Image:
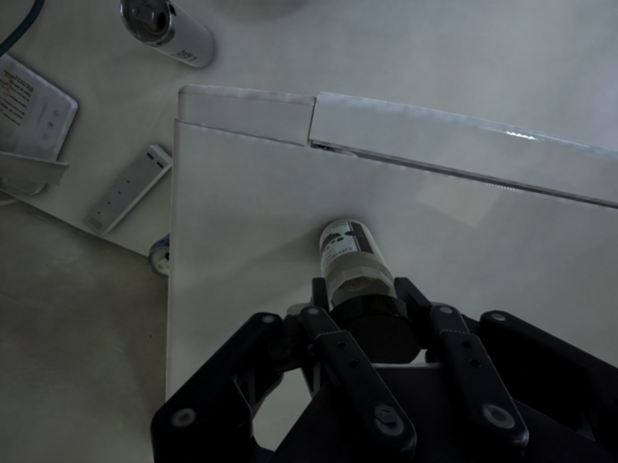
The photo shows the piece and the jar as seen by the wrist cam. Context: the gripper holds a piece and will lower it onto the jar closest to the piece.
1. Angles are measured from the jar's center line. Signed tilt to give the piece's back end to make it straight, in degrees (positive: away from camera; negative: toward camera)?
-10°
